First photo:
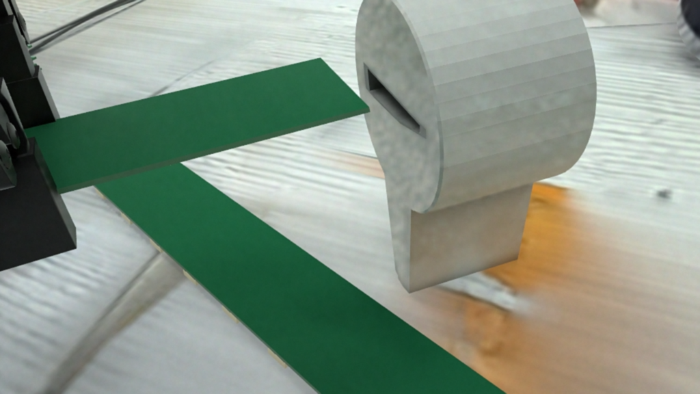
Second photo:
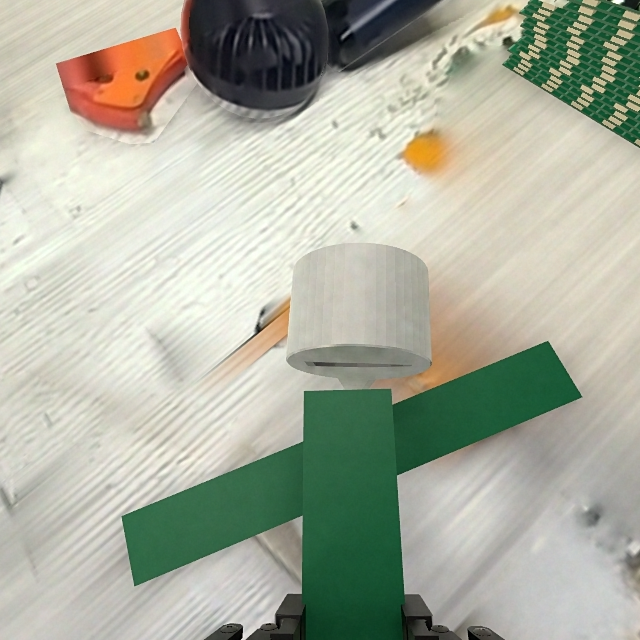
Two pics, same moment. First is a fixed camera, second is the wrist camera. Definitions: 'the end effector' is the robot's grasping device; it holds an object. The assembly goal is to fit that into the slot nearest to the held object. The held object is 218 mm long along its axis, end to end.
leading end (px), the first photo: (344, 86)
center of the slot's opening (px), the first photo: (391, 106)
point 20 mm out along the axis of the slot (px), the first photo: (312, 125)
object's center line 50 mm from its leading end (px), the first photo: (127, 140)
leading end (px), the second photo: (347, 389)
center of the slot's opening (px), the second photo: (357, 365)
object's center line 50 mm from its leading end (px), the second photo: (351, 549)
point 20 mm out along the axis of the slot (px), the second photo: (356, 419)
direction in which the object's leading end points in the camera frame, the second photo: [0.00, -0.94, 0.34]
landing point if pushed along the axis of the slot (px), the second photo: (348, 361)
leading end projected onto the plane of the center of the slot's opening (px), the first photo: (385, 76)
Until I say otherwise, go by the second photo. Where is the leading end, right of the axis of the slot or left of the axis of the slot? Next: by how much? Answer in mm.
left, 3.5 mm
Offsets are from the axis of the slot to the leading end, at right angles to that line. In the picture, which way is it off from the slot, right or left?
left
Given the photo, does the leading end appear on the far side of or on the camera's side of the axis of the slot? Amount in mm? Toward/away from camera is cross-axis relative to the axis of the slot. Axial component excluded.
camera's side, 6.2 mm
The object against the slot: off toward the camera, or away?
toward the camera
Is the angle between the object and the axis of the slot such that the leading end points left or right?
left
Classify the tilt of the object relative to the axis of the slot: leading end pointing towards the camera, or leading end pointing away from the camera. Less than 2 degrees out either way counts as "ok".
ok
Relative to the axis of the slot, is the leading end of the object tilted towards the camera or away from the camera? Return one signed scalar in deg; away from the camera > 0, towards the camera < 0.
0.5
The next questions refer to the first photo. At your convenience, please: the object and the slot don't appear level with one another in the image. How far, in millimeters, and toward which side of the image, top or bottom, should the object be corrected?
Toward the bottom, 7.1 mm
